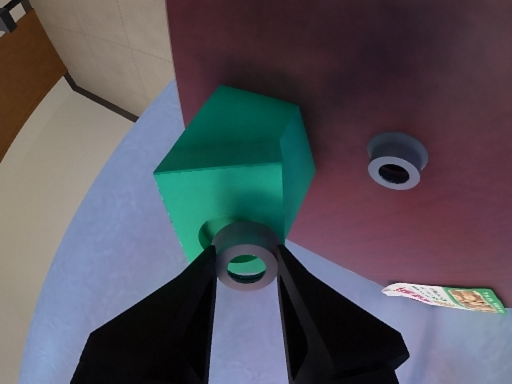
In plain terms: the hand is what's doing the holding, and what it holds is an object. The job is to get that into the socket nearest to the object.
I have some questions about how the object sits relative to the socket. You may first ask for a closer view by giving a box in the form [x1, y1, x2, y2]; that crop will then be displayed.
[110, 140, 290, 320]
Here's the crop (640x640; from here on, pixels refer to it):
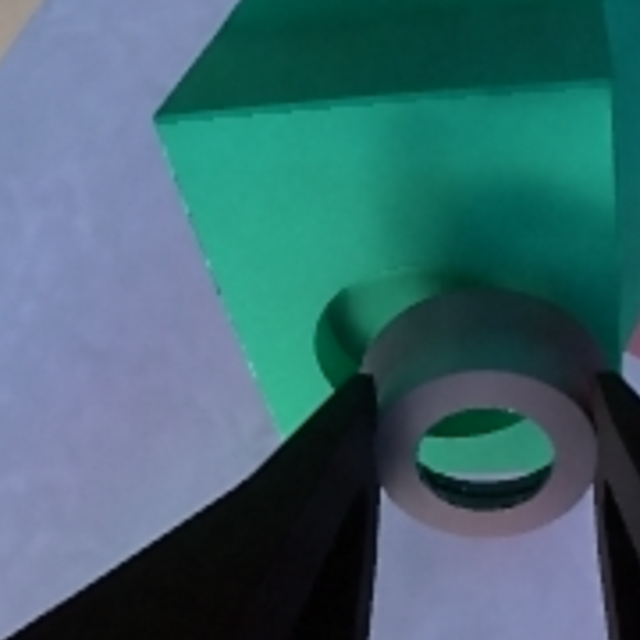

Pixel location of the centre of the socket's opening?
(436, 361)

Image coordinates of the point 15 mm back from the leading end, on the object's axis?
(485, 461)

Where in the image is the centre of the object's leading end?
(485, 395)

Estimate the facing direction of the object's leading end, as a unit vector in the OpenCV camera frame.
[-0.03, -0.38, 0.92]

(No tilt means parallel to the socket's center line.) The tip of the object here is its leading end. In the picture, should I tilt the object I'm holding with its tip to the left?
No

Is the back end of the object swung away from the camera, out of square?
No

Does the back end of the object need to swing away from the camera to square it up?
Yes

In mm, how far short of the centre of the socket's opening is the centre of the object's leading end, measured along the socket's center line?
6 mm

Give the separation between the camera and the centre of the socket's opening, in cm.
13.1 cm

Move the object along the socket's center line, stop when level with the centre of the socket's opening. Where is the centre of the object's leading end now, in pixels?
(487, 365)
